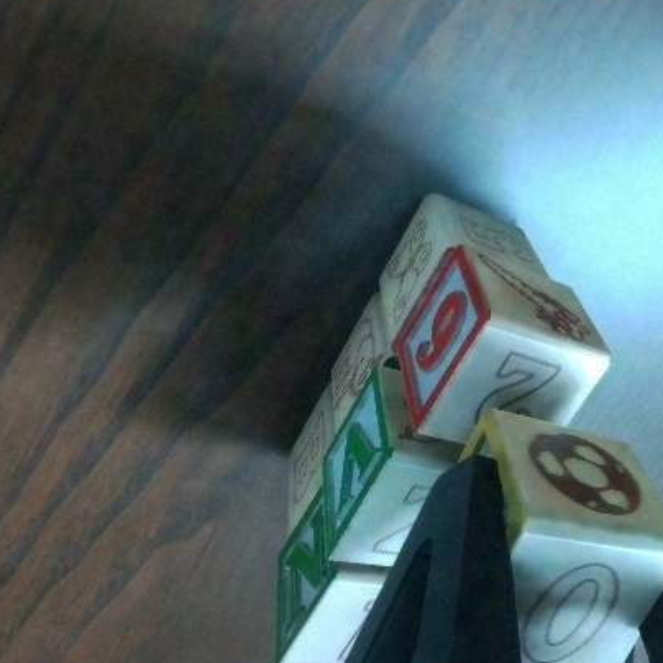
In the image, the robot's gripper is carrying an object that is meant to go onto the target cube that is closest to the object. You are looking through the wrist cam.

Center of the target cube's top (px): (517, 397)
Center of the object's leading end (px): (525, 485)
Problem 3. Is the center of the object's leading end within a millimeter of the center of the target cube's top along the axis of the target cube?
No
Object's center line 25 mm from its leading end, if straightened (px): (565, 600)
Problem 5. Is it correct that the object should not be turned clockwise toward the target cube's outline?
No
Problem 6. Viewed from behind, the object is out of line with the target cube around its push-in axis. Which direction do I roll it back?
Clockwise
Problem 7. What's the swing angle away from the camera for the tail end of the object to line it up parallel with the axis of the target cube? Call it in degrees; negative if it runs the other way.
7
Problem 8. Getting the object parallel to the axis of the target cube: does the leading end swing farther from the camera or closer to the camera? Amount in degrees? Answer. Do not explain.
Closer, 7 degrees
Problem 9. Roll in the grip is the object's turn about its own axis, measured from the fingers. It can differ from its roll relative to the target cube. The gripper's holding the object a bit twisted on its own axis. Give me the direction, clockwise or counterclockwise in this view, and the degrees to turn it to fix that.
Clockwise, 4°
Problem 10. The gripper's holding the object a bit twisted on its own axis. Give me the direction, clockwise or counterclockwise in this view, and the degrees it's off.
Counterclockwise, 4°
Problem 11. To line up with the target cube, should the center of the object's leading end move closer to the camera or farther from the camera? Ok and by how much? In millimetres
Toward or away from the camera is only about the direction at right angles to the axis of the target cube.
Closer, 12 mm
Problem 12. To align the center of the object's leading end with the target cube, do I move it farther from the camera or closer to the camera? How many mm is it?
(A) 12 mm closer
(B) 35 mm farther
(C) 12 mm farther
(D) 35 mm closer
A
